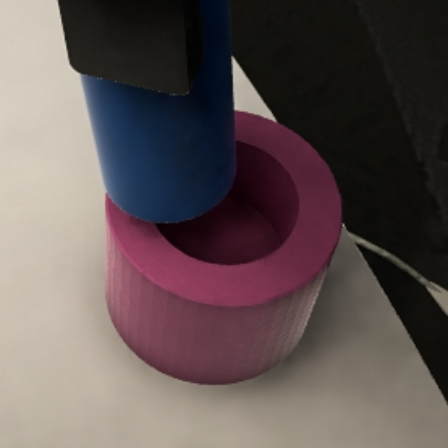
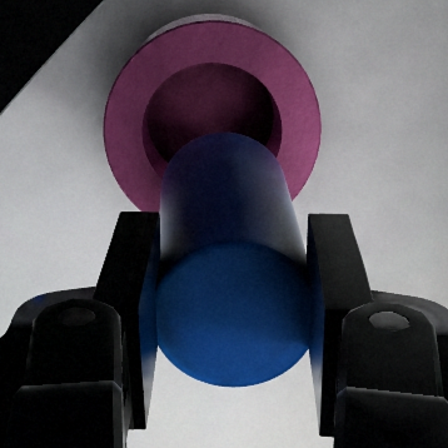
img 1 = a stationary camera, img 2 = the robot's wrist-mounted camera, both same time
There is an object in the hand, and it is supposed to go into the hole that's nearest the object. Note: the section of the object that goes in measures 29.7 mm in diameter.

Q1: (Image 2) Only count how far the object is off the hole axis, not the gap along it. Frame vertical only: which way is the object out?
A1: Toward the bottom
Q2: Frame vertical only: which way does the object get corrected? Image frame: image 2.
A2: Toward the top
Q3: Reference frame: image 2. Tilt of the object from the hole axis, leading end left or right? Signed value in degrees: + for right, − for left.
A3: 0
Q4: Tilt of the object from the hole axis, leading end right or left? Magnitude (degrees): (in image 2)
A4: 0 deg
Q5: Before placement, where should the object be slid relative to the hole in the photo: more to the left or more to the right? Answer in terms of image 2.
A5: It should be slid more to the left.
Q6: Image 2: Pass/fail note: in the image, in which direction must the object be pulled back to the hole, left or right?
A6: Left
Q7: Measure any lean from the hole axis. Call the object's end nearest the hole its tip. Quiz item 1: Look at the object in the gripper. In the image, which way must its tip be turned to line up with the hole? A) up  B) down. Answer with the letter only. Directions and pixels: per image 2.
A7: B
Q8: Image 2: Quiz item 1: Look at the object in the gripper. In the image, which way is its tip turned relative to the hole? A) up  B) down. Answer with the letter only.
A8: A
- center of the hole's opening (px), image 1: (223, 199)
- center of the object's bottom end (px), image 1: (168, 170)
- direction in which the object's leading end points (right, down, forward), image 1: [0.15, 0.63, 0.77]
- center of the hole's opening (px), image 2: (211, 132)
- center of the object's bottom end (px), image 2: (223, 189)
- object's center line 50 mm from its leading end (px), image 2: (229, 289)
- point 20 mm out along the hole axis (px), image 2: (213, 147)
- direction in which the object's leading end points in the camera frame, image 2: [0.03, -0.41, 0.91]
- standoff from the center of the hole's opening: 7.3 mm
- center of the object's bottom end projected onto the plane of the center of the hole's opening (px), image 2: (222, 183)
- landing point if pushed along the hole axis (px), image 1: (167, 189)
